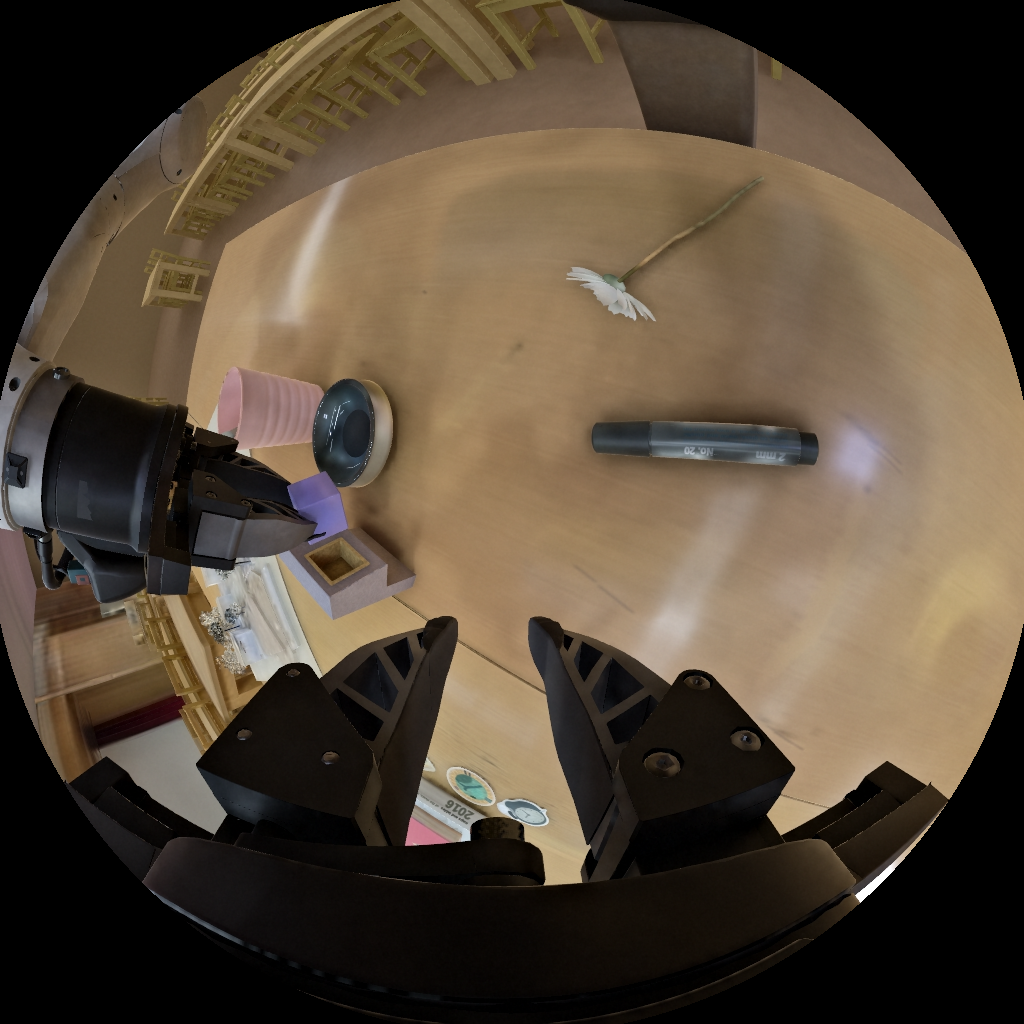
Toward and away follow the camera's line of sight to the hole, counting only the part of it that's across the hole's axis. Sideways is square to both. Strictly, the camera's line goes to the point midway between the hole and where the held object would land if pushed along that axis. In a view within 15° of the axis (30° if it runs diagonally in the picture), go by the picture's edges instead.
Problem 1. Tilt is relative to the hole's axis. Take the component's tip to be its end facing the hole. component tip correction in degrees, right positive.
-11
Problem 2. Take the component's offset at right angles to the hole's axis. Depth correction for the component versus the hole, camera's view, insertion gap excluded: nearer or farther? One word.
farther
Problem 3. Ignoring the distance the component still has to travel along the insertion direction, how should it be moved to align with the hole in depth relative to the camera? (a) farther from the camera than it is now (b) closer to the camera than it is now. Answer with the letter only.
a
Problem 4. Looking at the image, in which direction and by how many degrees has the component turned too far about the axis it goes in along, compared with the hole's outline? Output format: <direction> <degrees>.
clockwise 13
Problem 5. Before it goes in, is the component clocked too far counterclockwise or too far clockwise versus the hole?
clockwise
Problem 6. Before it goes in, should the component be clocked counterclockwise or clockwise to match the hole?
counterclockwise
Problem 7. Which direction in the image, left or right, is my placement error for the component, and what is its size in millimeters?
Left, 8 mm
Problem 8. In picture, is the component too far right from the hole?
No
